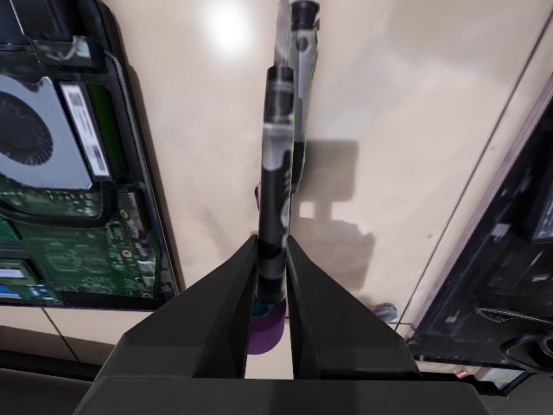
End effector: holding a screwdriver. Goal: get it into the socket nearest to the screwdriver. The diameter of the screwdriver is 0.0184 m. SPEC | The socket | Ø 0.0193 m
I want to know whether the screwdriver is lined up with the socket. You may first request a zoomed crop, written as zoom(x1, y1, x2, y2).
zoom(160, 180, 350, 370)
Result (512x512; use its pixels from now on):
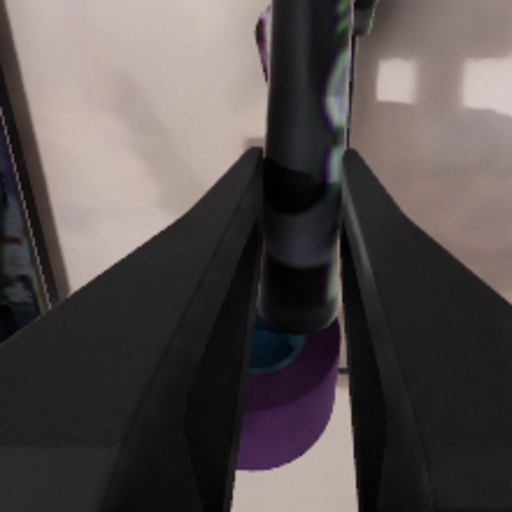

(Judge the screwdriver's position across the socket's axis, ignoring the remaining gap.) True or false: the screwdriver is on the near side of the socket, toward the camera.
True

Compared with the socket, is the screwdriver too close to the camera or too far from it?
Too close

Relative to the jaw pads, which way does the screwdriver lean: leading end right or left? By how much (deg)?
left, 2 degrees

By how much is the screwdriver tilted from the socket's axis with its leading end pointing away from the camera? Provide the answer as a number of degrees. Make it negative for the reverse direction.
-7

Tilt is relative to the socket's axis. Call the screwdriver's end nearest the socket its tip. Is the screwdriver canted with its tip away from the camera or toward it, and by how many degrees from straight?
Tip toward the camera, 7°

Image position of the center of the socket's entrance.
(259, 329)

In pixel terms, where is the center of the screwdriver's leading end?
(298, 308)

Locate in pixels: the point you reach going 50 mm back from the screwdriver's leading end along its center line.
(307, 105)

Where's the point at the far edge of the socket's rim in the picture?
(262, 295)

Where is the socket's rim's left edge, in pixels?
(217, 329)

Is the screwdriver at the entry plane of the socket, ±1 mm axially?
no

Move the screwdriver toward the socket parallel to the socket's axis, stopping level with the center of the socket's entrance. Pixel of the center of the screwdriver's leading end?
(296, 333)

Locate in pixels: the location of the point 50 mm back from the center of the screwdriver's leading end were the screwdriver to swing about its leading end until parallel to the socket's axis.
(309, 120)
